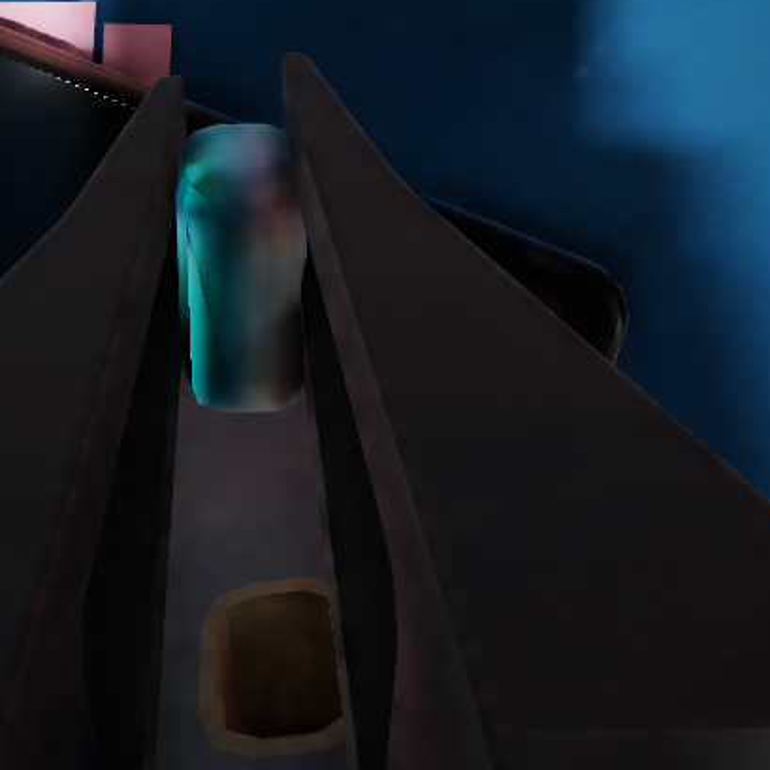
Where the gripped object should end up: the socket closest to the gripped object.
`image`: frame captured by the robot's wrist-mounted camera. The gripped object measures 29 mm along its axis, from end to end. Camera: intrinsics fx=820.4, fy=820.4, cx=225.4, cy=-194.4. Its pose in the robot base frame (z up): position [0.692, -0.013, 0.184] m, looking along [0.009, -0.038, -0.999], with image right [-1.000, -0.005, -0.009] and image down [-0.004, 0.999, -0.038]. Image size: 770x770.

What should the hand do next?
Tilt the gripped object's rear end 5° left and 7° to the far side, pivoting on its leading end. Then push it straight in.
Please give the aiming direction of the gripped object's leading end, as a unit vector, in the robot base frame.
[-0.03, 0.99, -0.12]
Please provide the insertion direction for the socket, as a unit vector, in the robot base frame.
[-0.13, 0.99, 0.00]
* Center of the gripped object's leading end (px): [246, 375]
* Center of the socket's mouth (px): [280, 658]
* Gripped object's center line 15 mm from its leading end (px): [243, 253]
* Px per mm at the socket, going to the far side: 8.7
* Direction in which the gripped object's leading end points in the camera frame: [0.03, 1.00, 0.08]
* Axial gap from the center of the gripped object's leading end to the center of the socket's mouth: 32.0 mm
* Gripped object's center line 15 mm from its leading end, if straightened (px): [230, 245]
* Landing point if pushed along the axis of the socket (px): [281, 659]
